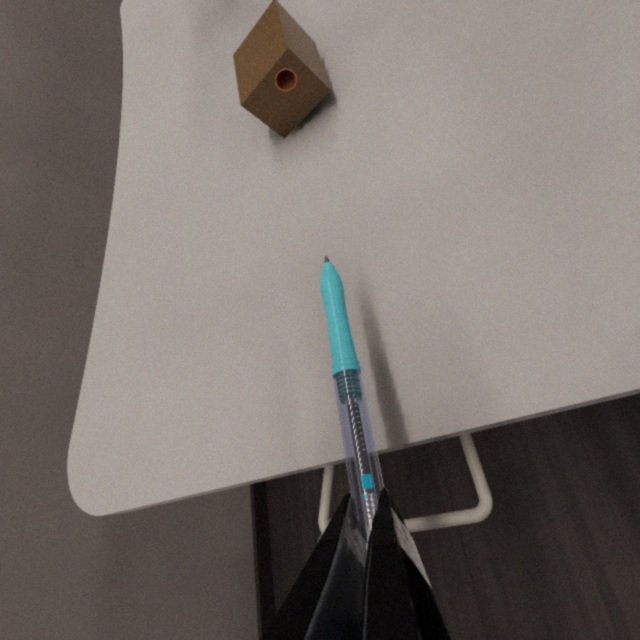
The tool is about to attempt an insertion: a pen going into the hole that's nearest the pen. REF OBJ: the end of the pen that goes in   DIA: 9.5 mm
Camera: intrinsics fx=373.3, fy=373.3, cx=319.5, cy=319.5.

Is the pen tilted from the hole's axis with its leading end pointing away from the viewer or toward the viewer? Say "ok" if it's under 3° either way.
away

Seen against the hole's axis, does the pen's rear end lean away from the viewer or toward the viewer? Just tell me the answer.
toward

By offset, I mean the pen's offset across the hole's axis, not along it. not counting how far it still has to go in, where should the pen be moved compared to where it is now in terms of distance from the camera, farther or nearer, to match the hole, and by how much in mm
farther, 9.1 mm

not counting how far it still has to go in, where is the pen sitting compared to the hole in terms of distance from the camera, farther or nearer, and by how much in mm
nearer, 9.1 mm
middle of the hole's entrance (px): (285, 80)
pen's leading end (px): (325, 255)
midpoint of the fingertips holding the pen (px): (371, 500)
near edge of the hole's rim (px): (283, 70)
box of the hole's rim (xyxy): [276, 69, 295, 89]
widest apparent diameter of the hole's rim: 20 px
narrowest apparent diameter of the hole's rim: 19 px
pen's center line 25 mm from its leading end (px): (334, 304)
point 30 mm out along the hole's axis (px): (293, 110)
